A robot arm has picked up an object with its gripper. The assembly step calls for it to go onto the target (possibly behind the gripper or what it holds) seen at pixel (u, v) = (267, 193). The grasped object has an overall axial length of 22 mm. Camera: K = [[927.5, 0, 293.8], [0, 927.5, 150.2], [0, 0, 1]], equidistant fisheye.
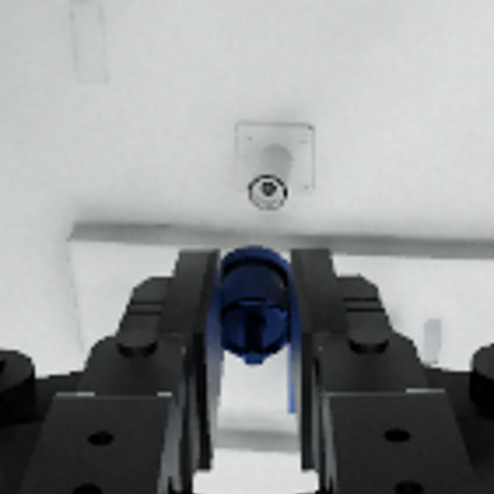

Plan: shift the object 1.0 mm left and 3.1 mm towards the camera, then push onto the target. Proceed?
Not yet. That move goes the wrong way. Tilt the object's rear end 7° left, pivoting on its leading end. Move the object 1.0 mm left and 3.1 mm away from the camera. Then push it straight on.
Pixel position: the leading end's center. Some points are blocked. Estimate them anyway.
[253, 277]
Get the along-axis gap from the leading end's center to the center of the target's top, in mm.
36.0 mm
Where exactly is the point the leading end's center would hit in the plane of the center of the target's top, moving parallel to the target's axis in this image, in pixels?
[274, 182]
